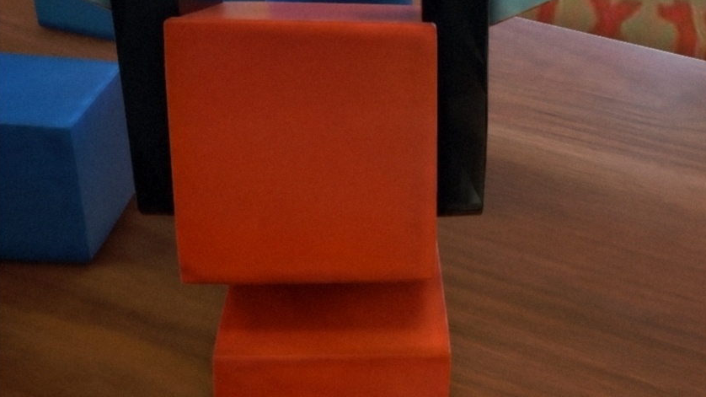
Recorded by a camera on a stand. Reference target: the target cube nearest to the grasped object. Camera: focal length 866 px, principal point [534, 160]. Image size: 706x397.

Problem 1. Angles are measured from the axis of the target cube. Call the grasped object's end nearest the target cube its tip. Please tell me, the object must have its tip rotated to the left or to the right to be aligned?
To the left.

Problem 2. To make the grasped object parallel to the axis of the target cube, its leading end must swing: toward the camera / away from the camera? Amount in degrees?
away, 16°

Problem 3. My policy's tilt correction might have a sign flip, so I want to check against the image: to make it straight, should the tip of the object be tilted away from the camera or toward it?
The tip should be tilted away from the camera.

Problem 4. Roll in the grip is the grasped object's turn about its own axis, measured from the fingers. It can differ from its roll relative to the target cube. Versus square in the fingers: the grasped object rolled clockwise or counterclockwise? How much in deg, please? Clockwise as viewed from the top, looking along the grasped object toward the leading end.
0°

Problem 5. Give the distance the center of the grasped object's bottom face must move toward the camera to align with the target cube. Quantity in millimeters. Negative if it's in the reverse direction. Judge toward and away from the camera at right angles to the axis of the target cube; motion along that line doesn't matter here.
-1

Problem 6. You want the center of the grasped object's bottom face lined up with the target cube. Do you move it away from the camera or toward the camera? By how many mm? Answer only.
away, 1 mm

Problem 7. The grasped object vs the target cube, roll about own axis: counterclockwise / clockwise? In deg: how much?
clockwise, 4°

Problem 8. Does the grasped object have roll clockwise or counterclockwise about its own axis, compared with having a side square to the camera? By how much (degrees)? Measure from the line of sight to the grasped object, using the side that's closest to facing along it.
clockwise, 7°
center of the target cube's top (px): [338, 282]
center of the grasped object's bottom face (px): [324, 243]
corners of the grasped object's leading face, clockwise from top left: [233, 211], [434, 210], [436, 283], [178, 287]
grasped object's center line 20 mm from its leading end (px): [319, 93]
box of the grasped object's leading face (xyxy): [178, 210, 436, 287]
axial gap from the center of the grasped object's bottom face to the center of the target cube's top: 7 mm
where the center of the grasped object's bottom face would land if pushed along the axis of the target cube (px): [323, 285]
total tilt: 16°
